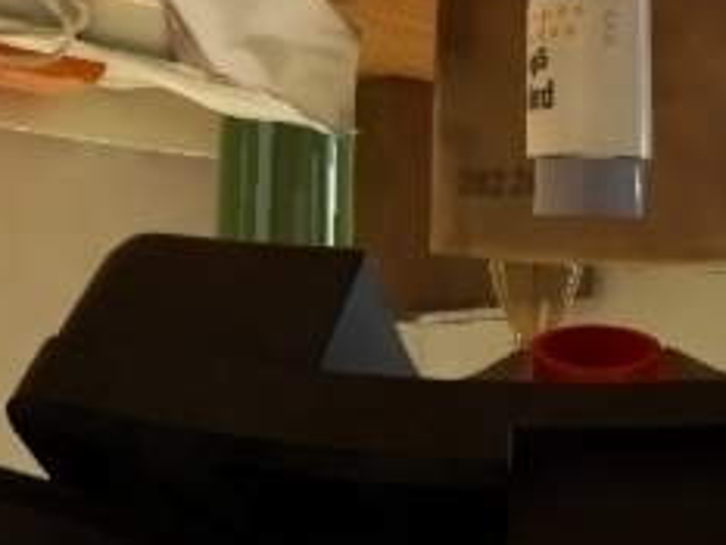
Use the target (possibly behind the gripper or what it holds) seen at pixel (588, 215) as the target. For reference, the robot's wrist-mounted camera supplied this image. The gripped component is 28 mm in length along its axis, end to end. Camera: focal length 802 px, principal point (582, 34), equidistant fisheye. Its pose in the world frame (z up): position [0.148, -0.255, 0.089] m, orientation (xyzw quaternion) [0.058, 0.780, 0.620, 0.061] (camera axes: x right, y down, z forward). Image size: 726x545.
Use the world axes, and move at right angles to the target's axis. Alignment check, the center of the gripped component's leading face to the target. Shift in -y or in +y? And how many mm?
Hard to tell from this view: probably between 5 mm -y and 11 mm +y. I'd look again from closer, or from another side.
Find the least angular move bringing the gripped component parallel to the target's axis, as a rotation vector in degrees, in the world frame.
[12, -2, 0]
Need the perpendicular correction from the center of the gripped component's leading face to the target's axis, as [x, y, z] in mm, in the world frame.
[2.0, -1.4, 0.0]
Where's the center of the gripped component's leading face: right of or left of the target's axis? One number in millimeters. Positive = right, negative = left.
2
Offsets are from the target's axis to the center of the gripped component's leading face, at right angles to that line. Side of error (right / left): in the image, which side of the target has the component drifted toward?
Right
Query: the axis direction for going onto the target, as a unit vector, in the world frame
[0.00, 0.00, -1.00]
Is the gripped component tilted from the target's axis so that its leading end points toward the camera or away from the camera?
toward
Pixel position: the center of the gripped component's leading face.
(596, 346)
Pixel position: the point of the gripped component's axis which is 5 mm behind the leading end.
(595, 368)
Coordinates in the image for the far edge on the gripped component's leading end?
(596, 324)
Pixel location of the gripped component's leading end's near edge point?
(595, 371)
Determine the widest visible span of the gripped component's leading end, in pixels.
133
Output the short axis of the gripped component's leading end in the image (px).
47
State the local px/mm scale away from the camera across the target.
0.0
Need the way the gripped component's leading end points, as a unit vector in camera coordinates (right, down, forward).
[0.02, -1.00, 0.02]
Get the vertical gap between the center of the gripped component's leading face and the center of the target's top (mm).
27
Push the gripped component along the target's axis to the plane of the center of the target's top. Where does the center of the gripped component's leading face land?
(599, 216)
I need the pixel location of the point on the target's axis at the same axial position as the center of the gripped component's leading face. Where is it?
(585, 346)
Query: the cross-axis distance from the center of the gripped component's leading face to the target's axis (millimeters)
2
